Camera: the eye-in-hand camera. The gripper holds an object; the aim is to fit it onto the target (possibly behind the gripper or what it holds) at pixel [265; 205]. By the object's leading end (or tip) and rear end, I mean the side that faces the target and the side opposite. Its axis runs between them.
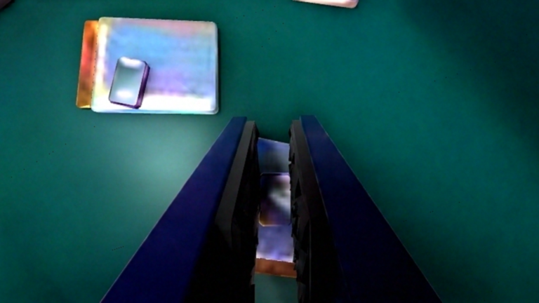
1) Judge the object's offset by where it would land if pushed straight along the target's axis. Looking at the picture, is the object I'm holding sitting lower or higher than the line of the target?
higher
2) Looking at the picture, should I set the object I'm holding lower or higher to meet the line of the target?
lower
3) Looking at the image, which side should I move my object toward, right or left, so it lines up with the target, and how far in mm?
Left, 2 mm
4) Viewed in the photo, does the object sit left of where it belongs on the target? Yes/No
No
